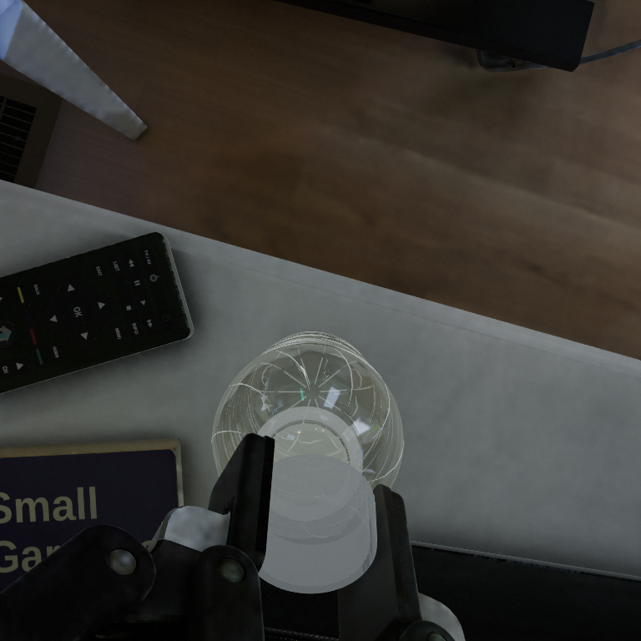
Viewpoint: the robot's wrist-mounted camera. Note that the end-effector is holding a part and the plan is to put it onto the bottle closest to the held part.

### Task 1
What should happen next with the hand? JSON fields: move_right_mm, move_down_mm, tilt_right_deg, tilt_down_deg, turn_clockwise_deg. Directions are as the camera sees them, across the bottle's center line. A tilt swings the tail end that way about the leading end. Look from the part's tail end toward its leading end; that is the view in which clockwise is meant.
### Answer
{"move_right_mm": -1.9, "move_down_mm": -0.7, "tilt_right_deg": 0, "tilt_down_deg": -28, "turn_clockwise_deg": 0}

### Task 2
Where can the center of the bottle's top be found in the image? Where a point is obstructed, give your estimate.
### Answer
(304, 475)

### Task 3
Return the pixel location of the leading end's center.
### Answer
(310, 503)

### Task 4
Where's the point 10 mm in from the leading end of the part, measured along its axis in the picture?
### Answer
(309, 536)

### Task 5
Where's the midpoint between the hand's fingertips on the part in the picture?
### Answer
(305, 489)

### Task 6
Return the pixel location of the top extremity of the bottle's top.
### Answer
(304, 429)

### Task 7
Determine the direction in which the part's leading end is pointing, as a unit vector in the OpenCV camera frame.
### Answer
[0.01, -0.48, 0.88]

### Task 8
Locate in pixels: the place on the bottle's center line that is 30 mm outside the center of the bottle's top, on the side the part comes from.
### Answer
(301, 507)

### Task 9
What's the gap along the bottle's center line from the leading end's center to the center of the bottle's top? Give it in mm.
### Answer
Can't tell exactly from nearly end-on: probably 21 to 42 mm. A side view would help.

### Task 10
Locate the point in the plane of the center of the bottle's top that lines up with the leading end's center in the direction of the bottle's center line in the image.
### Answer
(311, 478)

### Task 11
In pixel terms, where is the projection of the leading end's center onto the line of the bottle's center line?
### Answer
(302, 500)
